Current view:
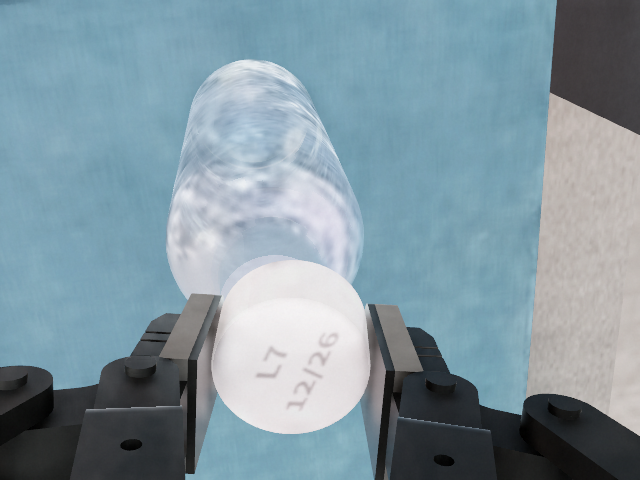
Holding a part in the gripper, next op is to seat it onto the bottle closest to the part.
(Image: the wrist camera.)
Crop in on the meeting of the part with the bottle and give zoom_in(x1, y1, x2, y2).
zoom_in(150, 140, 400, 390)
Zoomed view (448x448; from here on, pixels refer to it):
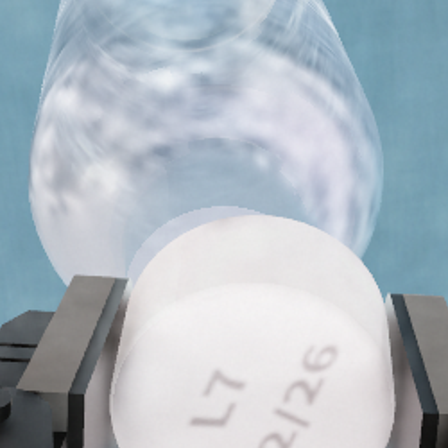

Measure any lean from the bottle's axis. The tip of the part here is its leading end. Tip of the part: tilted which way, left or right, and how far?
6.2° to the right

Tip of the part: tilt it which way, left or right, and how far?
6.2° to the left

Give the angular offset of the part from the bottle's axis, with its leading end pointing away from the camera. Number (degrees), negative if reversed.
1.0

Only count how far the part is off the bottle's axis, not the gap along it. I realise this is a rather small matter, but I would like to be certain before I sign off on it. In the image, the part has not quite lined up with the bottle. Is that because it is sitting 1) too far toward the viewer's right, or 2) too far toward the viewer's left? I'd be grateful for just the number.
1

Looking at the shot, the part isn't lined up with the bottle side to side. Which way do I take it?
Left

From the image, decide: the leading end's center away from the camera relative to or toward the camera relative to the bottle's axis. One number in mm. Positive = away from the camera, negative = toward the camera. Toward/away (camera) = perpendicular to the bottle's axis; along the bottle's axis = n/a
-3

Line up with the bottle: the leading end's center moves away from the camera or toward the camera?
away

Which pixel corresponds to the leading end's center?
x=256, y=333

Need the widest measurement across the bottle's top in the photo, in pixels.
194

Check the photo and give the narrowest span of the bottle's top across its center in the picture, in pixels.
166

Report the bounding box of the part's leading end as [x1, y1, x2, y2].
[125, 213, 387, 442]

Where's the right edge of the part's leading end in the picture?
x=387, y=318

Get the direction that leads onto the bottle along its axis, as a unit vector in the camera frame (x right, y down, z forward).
[-0.13, -0.40, 0.91]

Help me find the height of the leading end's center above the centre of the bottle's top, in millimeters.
17
